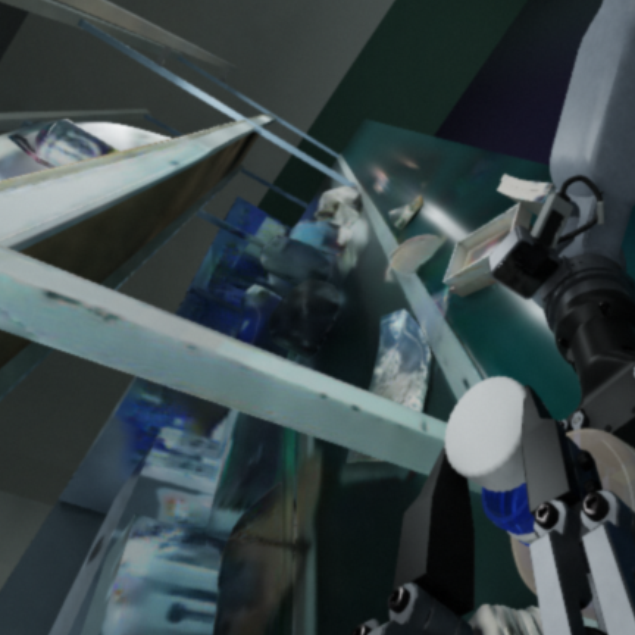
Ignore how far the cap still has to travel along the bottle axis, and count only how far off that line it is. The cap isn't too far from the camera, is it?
No, it isn't.

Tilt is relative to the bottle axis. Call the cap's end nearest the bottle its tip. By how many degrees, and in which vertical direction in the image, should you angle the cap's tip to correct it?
4° up

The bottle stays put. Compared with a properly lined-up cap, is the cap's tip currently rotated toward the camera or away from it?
The tip is rotated 12° away from the camera.

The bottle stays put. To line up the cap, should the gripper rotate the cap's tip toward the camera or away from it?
Rotate the tip 12° toward the camera.

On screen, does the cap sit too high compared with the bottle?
Yes

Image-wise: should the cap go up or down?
Down
